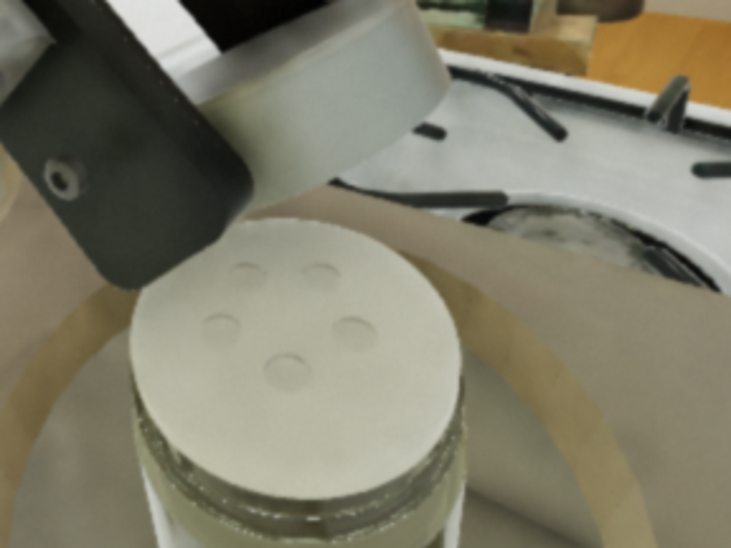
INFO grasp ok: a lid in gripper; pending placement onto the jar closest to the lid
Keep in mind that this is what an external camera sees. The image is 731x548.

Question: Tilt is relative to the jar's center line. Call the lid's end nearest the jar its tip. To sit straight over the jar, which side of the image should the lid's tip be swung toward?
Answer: Left
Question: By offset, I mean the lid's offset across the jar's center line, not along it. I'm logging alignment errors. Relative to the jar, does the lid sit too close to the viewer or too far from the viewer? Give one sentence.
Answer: It sits too far from the viewer.
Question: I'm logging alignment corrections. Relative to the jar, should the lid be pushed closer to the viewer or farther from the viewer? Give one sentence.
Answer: It should be pushed closer to the viewer.
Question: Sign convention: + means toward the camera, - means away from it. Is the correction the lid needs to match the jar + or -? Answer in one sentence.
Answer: The correction is +.
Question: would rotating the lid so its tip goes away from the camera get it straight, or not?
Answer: yes
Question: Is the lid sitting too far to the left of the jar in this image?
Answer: No
